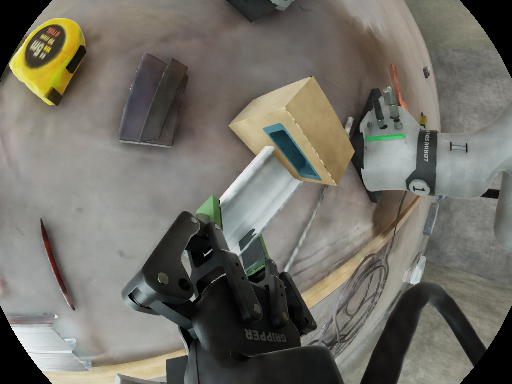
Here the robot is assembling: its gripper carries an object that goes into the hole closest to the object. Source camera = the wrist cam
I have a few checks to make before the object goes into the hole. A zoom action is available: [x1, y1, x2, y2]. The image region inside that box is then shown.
[180, 90, 390, 300]
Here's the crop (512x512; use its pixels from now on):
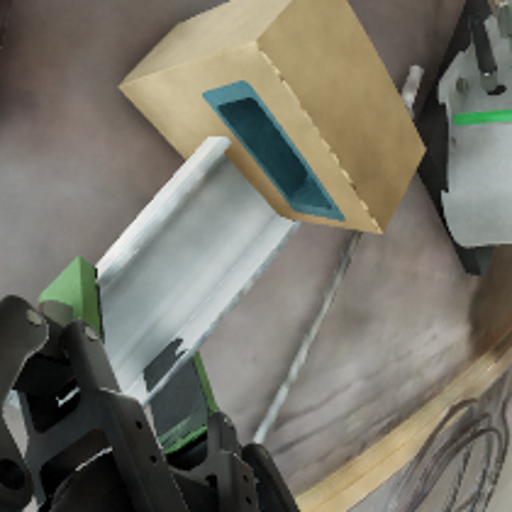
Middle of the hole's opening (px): [276, 157]
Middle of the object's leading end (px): [256, 181]
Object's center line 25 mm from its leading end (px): [213, 230]
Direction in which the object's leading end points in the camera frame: [0.65, -0.76, 0.07]
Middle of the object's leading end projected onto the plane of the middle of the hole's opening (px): [262, 172]
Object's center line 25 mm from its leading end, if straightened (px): [219, 232]
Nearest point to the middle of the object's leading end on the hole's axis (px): [269, 166]

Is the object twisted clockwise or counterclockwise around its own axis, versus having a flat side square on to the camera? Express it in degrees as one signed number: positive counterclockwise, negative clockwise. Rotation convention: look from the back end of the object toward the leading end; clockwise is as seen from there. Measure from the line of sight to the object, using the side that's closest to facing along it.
-28

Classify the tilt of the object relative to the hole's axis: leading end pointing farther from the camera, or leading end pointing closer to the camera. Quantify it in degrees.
9° closer

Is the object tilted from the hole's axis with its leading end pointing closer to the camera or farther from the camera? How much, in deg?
9° closer

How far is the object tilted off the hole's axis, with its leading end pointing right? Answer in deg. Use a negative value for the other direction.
5

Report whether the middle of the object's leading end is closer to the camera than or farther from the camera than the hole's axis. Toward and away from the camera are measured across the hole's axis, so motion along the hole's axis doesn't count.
Farther

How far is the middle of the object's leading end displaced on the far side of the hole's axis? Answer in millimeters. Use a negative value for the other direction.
17
